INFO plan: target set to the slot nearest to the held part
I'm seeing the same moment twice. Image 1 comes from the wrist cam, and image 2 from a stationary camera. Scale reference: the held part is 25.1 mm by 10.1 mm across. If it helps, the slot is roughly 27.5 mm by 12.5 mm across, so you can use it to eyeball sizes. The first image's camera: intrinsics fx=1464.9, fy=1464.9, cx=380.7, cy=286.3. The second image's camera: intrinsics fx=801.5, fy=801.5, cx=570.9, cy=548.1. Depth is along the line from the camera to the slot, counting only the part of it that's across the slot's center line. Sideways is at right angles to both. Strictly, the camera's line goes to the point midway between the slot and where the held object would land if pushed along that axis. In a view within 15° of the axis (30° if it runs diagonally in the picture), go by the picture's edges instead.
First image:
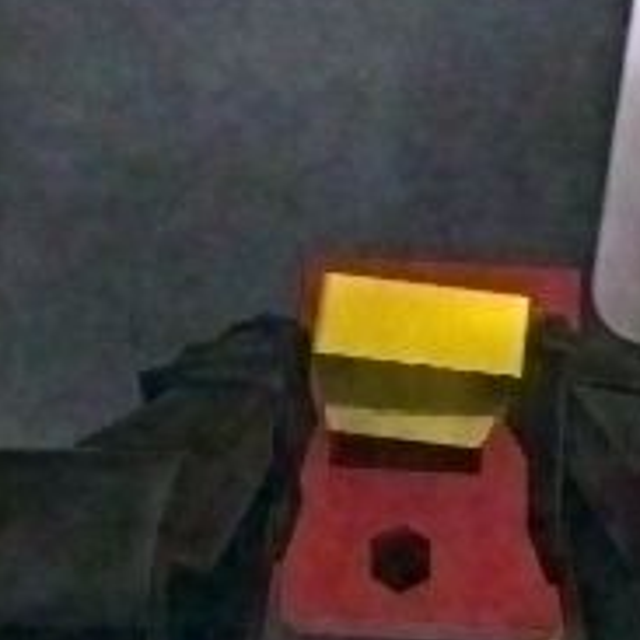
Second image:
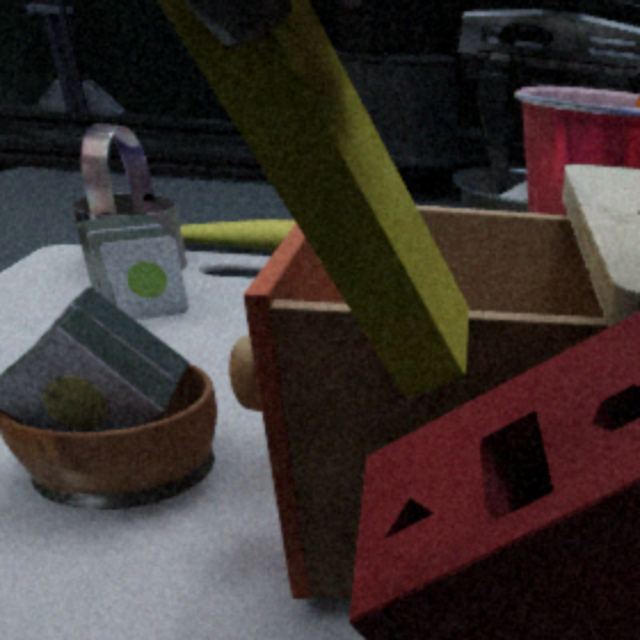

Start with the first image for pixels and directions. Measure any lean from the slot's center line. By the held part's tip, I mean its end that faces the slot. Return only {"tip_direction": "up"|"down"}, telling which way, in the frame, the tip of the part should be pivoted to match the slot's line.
{"tip_direction": "down"}
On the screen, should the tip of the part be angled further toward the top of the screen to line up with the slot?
No
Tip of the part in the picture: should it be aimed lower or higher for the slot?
lower
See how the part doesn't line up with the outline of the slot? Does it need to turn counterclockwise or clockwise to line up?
counterclockwise
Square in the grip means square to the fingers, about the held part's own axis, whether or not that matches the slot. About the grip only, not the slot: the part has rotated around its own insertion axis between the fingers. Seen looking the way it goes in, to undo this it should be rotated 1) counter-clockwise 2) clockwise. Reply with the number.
1
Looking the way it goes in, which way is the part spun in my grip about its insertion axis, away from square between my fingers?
Clockwise
